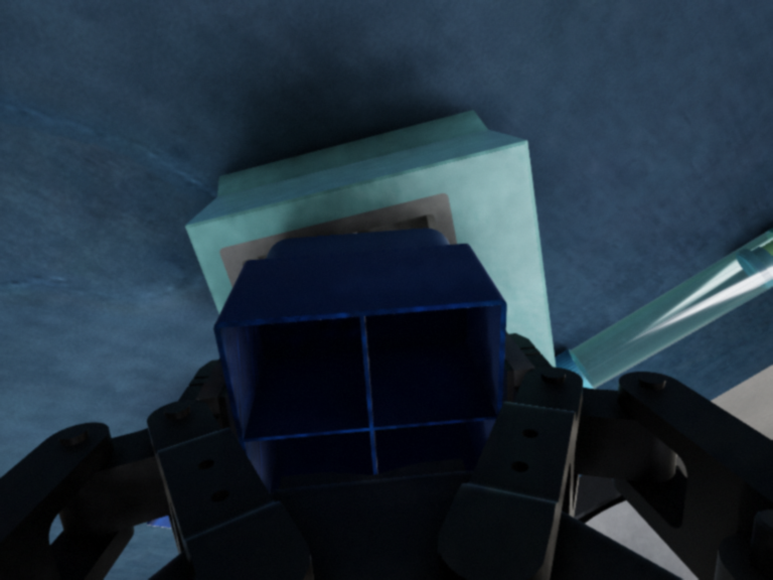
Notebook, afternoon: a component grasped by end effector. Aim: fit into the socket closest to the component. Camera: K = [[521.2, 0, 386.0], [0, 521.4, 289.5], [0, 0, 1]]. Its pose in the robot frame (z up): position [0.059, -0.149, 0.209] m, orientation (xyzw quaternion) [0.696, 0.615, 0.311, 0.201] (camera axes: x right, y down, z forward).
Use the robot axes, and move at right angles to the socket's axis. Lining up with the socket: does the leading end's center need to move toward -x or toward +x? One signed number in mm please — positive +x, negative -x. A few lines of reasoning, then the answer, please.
Move to the right ≈ -1.2 mm, along [0.01, 1.00, 0.08]
Move further from the camera ≈ 5.0 mm, along [0.93, -0.04, 0.37]
x: -1.2 × 0.01 + 5.0 × 0.93 = 4.6 mm
=> 4.6

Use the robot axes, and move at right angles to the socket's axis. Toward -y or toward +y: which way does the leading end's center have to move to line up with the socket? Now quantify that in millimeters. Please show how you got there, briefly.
Move to the right ≈ -1.2 mm, along [0.01, 1.00, 0.08]
Move further from the camera ≈ 5.0 mm, along [0.93, -0.04, 0.37]
y: -1.2 × 1.0 + 5.0 × -0.04 = -1.4 mm
=> 1.4 mm -y

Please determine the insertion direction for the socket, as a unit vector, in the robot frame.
[0.37, 0.07, -0.93]

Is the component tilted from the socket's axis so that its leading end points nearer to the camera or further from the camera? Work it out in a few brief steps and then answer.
If it were straight, the component would be seen about 24° from end-on
It's seen about 27° from end-on
Its back end leans 27 - 24 = 3° further from the camera, so its leading end points nearer to the camera
=> nearer

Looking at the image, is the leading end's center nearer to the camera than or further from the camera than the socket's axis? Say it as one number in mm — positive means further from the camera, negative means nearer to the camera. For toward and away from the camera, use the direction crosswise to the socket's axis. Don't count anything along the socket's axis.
-5.0

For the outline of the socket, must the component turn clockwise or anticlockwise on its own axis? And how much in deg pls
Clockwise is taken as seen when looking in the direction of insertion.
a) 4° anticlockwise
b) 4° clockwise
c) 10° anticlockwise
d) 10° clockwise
c

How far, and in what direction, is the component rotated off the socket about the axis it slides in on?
10 degrees clockwise

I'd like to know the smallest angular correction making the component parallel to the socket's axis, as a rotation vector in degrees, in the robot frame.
[-1, -3, -1]

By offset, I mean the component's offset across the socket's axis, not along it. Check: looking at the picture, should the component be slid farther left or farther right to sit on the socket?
Farther left

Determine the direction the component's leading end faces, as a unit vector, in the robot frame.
[0.31, 0.09, -0.95]

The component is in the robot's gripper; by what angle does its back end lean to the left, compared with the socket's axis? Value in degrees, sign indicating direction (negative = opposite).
1

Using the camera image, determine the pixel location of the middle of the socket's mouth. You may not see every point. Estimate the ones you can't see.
(361, 324)

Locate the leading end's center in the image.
(364, 315)

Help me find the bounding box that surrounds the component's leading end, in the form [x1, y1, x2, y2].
[262, 225, 450, 395]

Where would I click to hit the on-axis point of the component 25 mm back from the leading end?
(366, 354)

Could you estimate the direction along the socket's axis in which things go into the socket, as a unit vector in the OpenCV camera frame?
[-0.08, -0.36, 0.93]

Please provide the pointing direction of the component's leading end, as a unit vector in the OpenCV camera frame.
[-0.07, -0.41, 0.91]

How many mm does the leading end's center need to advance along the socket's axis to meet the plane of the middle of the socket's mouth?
4.3 mm
